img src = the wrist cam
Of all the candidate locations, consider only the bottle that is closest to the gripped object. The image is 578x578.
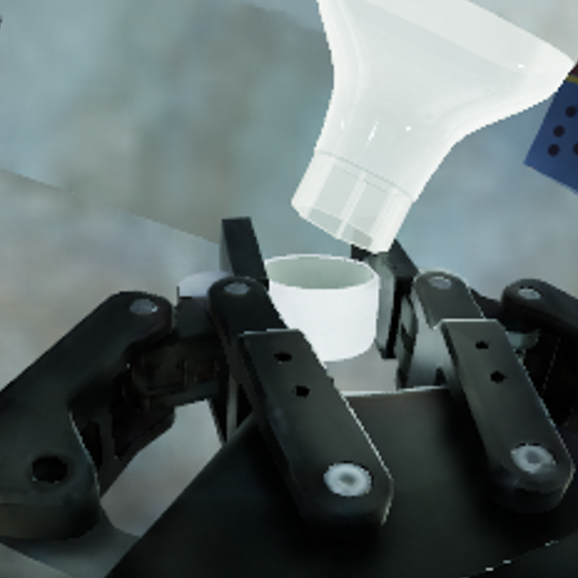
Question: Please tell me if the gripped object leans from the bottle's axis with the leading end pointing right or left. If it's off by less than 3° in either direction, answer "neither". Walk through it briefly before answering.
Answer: Leading end at (316, 271)
10 mm back along its center line: (314, 311)
If it were straight, that would be at (297, 307)
The difference has a component of 16.7 px right
At about 4.13 px/mm, that's 16.7 / 4.13 = 4.0 mm
Its back end leans asin(4.0 / 10) = 24° that way, so its leading end points left
=> left

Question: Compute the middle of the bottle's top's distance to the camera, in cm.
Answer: 15.3 cm

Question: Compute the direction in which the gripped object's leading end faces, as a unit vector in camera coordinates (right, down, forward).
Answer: [0.00, -0.98, -0.19]

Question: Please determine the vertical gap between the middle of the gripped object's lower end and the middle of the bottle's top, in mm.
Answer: 12.0 mm

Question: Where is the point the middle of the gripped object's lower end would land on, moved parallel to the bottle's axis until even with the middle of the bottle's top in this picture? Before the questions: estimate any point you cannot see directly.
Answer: (339, 227)
